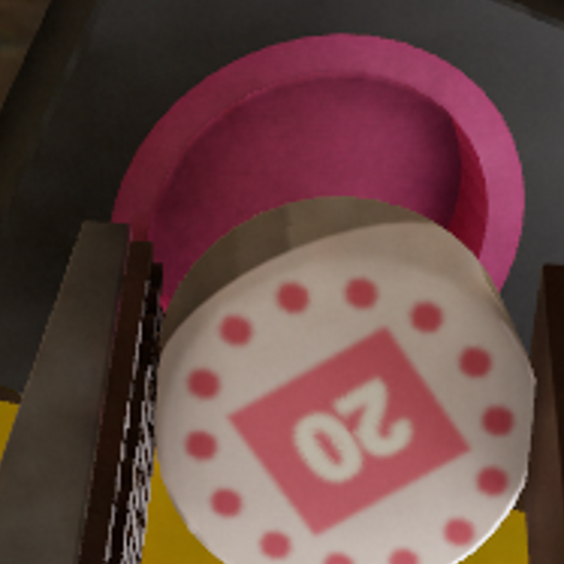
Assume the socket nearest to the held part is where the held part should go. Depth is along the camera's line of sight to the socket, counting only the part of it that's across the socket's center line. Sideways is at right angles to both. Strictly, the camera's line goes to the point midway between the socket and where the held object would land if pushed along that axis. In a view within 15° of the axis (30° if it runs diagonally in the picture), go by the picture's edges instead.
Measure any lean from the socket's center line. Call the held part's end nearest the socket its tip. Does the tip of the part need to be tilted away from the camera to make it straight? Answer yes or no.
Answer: no
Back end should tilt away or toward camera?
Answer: away
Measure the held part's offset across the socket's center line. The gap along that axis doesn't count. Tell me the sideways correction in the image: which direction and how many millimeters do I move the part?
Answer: Right, 4.8 mm
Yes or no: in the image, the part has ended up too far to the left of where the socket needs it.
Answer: Yes
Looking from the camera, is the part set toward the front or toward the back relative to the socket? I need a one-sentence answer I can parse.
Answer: It is set toward the back.
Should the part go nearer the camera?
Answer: Yes
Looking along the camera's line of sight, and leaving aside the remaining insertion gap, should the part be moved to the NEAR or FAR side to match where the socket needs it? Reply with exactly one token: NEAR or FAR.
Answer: NEAR
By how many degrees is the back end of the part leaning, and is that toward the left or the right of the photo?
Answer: 5°, toward the left.
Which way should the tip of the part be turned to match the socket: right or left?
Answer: Left
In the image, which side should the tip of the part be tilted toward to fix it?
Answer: Left
